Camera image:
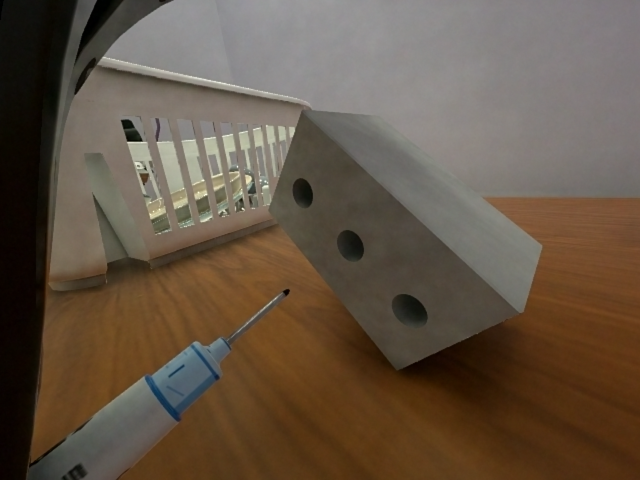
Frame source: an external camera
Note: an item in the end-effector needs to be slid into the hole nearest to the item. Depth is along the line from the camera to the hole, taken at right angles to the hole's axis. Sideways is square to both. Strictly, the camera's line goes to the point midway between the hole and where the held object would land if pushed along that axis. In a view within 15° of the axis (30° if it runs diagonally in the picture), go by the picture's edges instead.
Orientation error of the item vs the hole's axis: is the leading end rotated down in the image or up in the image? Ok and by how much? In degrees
11.1° up
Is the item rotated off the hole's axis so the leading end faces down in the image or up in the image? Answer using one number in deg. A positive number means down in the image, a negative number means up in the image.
-11.1
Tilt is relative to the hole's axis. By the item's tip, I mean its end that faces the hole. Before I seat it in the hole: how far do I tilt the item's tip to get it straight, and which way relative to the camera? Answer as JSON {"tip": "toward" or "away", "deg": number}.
{"tip": "away", "deg": 5.5}
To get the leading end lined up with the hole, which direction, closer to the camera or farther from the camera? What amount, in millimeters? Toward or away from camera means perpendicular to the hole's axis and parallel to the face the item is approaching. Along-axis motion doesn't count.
3 mm closer
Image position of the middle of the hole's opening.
x=349, y=246
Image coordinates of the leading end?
x=288, y=290
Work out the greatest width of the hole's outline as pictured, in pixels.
34
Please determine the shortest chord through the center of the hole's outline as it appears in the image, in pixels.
25
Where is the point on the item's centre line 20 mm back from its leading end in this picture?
x=223, y=345
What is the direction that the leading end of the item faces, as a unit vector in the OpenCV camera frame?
[0.64, -0.49, 0.60]
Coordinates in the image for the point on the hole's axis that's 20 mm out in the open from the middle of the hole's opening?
x=306, y=268
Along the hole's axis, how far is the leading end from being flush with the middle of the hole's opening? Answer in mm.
26 mm
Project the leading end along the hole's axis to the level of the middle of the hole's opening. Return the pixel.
x=349, y=256
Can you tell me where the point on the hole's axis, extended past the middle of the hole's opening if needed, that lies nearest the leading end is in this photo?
x=288, y=277
